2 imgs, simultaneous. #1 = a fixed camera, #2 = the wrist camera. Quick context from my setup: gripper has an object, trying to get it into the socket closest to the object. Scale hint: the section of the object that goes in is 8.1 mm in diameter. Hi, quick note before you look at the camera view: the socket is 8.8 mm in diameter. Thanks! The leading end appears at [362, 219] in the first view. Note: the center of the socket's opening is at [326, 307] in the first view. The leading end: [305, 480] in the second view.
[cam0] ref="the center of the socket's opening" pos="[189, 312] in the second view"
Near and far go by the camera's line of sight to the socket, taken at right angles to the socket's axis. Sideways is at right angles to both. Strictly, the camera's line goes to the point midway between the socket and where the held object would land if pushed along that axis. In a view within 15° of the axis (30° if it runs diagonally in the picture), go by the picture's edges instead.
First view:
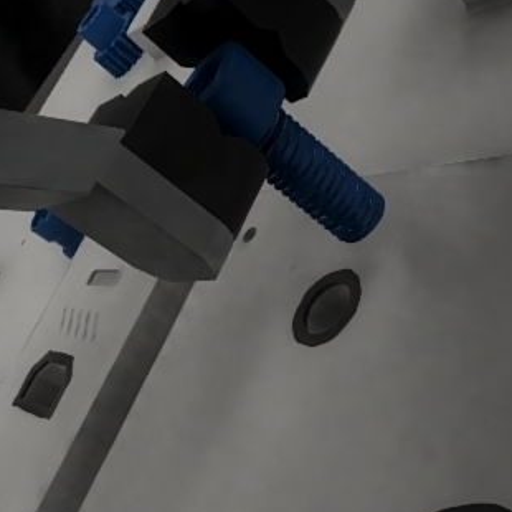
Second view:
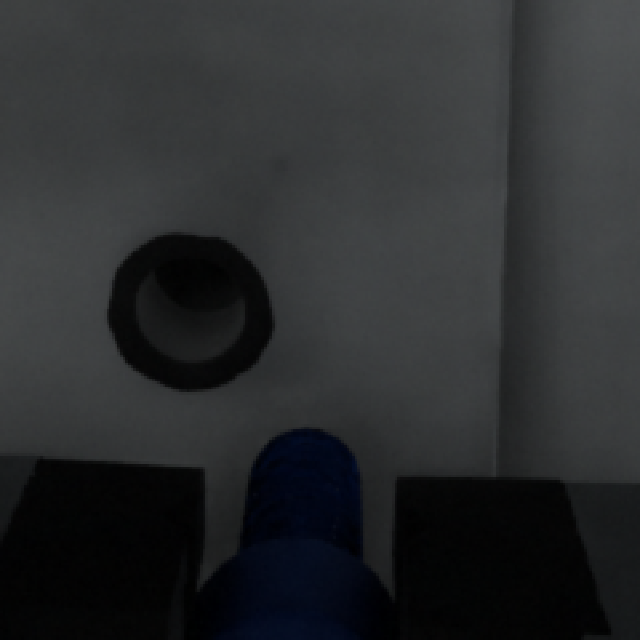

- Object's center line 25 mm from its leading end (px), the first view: [220, 101]
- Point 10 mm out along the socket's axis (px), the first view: [279, 271]
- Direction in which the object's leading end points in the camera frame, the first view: [0.73, 0.49, 0.47]
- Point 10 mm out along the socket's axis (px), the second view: [171, 373]
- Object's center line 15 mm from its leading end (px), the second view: [297, 595]
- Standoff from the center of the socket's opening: 8 mm
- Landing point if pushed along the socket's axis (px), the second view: [309, 427]
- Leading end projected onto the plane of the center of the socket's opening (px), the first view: [395, 249]
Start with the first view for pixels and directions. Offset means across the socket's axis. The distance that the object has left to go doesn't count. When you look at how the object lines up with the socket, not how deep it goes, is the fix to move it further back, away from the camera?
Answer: Yes
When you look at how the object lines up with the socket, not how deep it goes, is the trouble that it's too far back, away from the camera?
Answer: No
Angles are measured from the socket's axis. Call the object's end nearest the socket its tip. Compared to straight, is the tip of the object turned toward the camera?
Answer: Yes
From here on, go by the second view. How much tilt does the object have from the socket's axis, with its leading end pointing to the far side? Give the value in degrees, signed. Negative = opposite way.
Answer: +5
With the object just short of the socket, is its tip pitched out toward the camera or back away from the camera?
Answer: Back away from the camera
